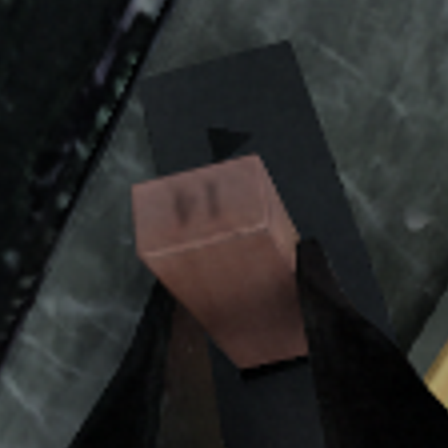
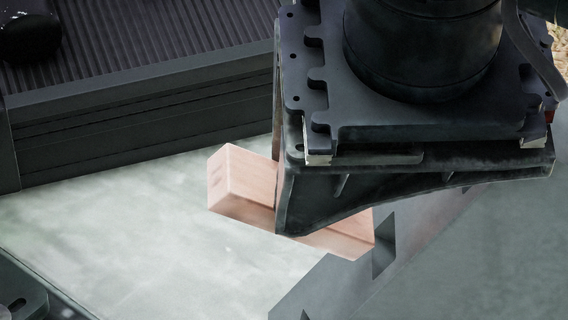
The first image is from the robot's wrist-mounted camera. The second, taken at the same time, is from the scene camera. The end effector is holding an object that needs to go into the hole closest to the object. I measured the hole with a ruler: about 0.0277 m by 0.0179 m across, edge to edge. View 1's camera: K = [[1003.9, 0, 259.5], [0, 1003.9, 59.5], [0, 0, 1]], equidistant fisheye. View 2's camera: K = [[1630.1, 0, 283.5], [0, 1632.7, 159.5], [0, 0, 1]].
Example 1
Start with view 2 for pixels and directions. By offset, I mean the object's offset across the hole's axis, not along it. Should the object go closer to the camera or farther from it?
Farther
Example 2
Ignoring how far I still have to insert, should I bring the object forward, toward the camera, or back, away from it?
I should bring it back.
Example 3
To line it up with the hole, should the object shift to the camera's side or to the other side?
the other side
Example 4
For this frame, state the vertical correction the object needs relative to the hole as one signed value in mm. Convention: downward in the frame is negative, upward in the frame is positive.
-2.9 mm
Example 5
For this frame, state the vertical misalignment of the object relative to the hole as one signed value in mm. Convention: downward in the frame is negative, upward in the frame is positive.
+2.9 mm
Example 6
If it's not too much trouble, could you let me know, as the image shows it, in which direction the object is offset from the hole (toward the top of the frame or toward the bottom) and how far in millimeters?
Toward the top of the frame, 2.9 mm
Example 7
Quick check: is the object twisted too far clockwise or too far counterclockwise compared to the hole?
clockwise
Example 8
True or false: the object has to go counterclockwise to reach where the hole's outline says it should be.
True.
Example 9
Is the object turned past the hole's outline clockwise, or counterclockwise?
clockwise
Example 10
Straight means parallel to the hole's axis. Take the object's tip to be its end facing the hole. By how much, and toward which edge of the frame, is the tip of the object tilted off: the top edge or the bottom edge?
3° toward the top edge
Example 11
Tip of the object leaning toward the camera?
No
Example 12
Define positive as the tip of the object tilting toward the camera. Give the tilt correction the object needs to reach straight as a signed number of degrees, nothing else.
8
